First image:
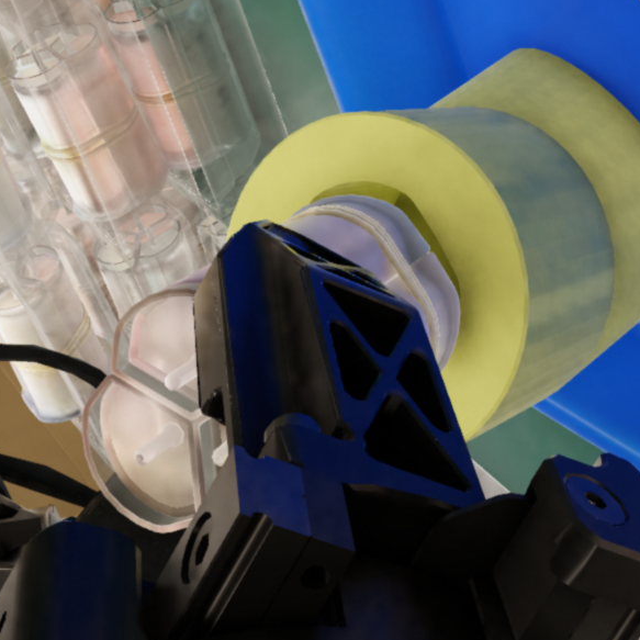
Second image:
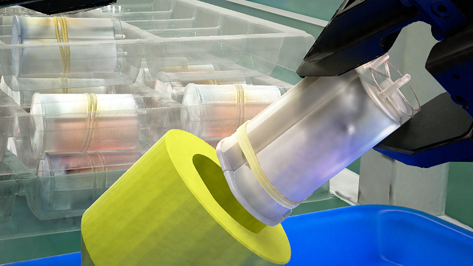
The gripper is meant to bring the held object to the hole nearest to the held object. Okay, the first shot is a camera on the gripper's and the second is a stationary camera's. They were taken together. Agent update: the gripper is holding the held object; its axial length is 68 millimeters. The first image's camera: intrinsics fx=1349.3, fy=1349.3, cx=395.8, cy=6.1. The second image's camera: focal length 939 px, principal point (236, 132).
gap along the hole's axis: 10.0 mm
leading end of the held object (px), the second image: (253, 182)
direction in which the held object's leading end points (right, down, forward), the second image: [-0.71, 0.57, 0.40]
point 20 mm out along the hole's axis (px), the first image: (307, 304)
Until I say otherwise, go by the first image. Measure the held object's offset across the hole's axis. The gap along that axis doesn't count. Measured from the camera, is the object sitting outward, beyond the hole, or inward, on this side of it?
Inward
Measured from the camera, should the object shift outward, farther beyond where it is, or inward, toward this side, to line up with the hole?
Outward
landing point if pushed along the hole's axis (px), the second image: (233, 200)
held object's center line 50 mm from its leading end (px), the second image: (358, 102)
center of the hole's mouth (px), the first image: (364, 288)
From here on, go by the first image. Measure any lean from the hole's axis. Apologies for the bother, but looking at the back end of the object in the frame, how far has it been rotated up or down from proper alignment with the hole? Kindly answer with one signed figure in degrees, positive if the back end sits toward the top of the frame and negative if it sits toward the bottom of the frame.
-8°
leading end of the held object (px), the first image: (356, 302)
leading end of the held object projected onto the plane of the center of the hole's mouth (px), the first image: (383, 294)
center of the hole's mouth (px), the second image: (230, 193)
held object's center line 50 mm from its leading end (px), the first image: (236, 389)
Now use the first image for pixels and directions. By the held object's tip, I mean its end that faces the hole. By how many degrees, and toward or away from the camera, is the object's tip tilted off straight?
8 degrees, away from the camera.
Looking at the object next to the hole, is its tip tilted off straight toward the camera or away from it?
Its tip is tilted off away from the camera.
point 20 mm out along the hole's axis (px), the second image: (269, 158)
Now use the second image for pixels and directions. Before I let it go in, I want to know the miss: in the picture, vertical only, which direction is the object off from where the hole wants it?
Down
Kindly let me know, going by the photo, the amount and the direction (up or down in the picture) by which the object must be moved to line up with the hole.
Up, 2.6 mm
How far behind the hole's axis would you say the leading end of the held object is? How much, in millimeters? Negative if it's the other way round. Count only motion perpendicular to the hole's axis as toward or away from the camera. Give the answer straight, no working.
-3.1
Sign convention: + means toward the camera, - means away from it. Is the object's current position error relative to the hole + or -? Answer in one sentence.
The error is +.
